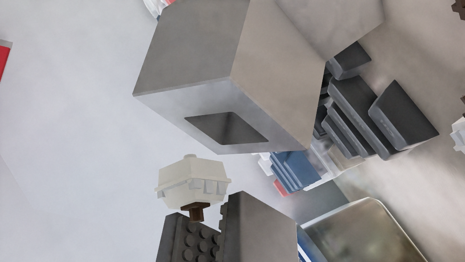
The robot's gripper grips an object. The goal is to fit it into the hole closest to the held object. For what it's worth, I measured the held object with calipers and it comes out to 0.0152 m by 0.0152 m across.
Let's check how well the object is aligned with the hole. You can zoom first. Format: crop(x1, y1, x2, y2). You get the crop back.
crop(120, 42, 340, 262)
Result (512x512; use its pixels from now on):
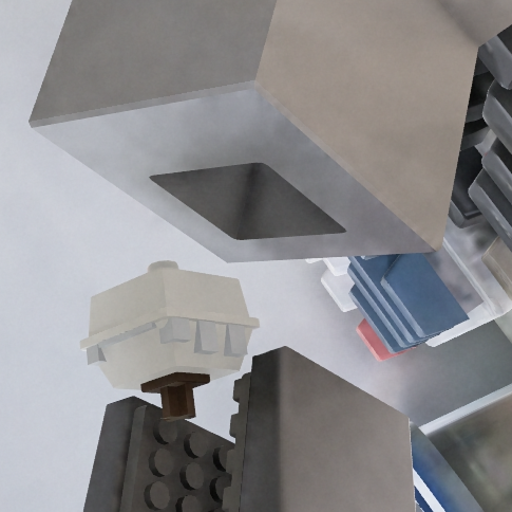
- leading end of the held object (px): [162, 264]
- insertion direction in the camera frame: [0.23, -0.89, 0.39]
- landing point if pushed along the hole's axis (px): [176, 214]
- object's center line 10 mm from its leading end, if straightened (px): [139, 343]
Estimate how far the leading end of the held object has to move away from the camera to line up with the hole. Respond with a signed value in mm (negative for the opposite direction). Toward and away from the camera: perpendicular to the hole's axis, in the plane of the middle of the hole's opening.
-8.9
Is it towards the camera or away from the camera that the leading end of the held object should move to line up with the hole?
towards
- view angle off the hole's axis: 67°
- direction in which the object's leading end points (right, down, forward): [-0.14, -0.93, 0.33]
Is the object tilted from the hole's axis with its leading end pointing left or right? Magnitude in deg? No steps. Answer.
22° left
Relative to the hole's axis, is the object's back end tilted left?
no
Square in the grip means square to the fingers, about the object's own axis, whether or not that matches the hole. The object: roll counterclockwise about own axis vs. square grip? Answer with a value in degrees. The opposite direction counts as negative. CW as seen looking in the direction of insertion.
1
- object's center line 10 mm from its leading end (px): [171, 346]
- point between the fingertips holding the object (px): [253, 439]
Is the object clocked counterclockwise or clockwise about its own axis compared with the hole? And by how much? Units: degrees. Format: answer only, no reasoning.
6° counterclockwise
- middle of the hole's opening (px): [248, 204]
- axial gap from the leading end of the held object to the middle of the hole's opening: 6.6 mm
